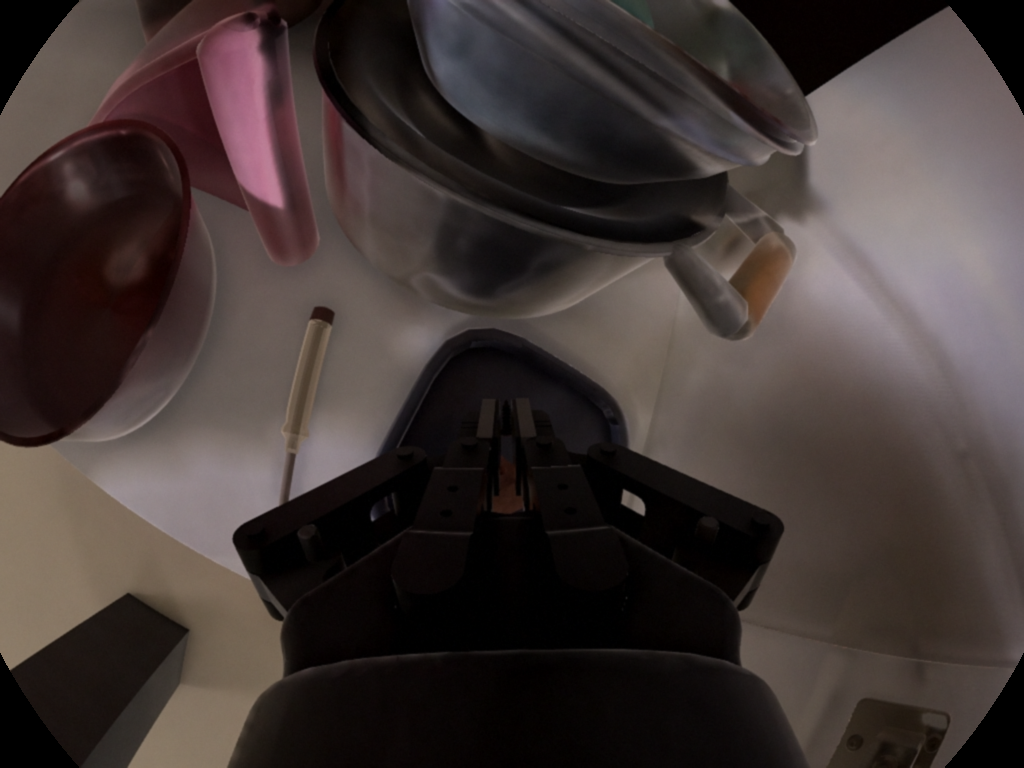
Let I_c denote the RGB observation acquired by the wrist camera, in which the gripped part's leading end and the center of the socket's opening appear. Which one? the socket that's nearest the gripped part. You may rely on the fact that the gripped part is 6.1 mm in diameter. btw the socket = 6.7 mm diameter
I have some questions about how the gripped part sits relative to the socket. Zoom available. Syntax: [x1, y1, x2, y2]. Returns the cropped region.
[440, 370, 570, 500]
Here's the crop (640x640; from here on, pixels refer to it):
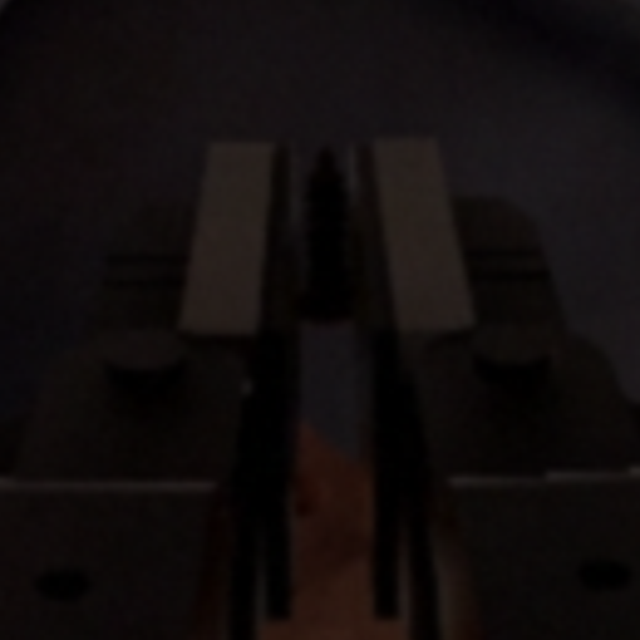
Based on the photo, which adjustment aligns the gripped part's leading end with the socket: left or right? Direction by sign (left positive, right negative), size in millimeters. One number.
3.2
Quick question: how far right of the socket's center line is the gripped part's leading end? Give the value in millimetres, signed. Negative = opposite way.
3.2
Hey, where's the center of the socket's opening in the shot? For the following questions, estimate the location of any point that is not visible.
(291, 493)
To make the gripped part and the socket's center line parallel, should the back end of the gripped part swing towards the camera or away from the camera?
Towards
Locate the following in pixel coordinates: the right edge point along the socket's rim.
(331, 493)
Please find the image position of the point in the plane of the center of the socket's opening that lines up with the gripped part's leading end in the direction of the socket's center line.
(328, 475)
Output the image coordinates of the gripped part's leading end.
(328, 320)
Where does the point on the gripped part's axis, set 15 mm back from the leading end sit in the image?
(325, 141)
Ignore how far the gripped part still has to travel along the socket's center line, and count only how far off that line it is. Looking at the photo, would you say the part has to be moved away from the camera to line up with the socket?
No
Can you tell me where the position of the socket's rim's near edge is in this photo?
(291, 517)
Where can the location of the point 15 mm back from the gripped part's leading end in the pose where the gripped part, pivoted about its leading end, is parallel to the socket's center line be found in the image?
(328, 156)
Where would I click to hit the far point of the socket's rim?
(291, 470)
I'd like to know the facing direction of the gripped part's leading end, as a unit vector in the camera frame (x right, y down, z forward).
[0.01, 0.99, 0.15]
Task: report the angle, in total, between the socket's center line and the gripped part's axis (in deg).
15 deg
